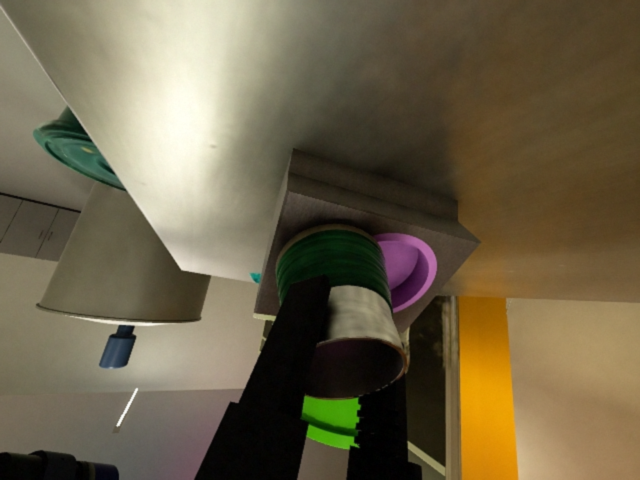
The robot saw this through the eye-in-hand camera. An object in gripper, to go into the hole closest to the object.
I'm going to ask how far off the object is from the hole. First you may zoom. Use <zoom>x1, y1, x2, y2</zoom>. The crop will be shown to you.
<zoom>100, 100, 480, 480</zoom>
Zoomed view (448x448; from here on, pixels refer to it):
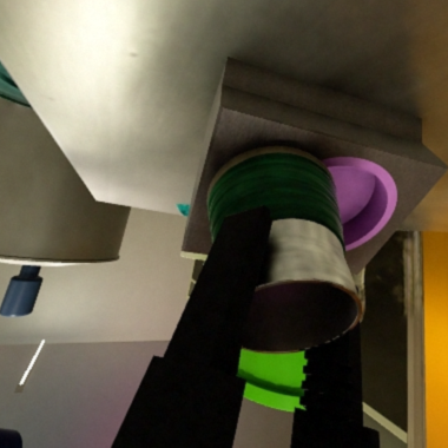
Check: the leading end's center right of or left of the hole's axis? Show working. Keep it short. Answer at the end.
Leading end at (271, 199), hole at (329, 213)
Gap along the axis ≈ 5.1 mm
Pushed straight in, it lands at (270, 192)
Its miss has a component of 50.0 px left
Scale that way ≈ 2.04 px/mm
Offset = 50.0 / 2.04 = 24.5 mm
=> Left
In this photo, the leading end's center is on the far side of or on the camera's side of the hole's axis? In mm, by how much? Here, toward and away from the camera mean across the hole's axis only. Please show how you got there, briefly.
Leading end at (271, 199), hole at (329, 213)
Gap along the axis ≈ 5.1 mm
Pushed straight in, it lands at (270, 192)
Its miss has a component of 36.7 px towards the camera
Scale that way ≈ 1.47 px/mm
Offset = 36.7 / 1.47 = 25.0 mm
=> Camera's side, 25.0 mm
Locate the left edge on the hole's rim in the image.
(273, 229)
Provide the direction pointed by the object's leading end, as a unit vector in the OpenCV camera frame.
[-0.07, -0.57, 0.82]
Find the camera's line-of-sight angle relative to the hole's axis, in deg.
48°
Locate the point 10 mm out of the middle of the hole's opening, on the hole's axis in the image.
(335, 228)
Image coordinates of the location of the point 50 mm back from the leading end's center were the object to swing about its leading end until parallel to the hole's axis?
(291, 310)
